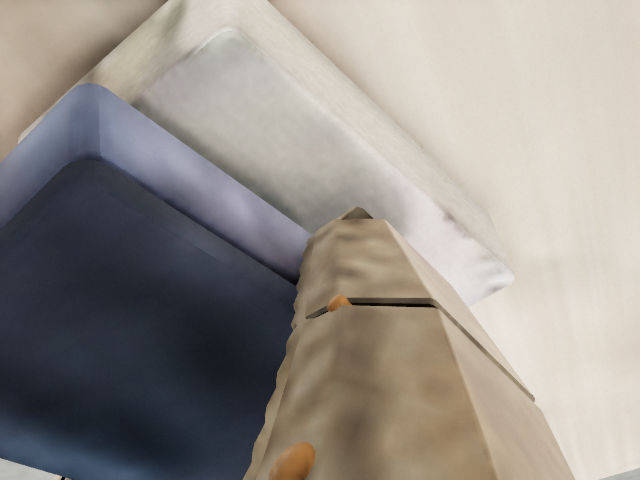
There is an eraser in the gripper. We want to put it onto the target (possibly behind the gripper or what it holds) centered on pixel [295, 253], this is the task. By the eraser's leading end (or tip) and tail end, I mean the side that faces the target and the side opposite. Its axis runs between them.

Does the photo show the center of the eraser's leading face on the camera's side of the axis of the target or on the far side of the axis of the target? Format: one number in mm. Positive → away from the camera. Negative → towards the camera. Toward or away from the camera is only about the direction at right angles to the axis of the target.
9.1
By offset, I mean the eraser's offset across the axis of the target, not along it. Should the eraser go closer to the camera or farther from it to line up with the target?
Closer
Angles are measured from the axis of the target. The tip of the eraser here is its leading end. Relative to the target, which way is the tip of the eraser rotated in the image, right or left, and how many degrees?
Left, 4 degrees
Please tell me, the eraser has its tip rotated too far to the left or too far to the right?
Too far to the left.
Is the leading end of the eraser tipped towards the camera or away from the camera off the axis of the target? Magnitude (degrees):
6° away
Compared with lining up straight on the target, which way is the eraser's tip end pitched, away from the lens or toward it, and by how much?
Away from the lens, 6°
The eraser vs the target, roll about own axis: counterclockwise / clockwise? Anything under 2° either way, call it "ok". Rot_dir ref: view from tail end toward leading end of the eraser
ok
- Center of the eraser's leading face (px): [238, 325]
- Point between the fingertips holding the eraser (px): [254, 344]
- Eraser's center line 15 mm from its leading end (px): [248, 378]
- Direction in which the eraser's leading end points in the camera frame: [-0.23, -0.67, 0.71]
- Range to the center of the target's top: 16.9 cm
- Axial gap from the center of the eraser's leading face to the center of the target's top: 10.8 mm
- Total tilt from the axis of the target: 7°
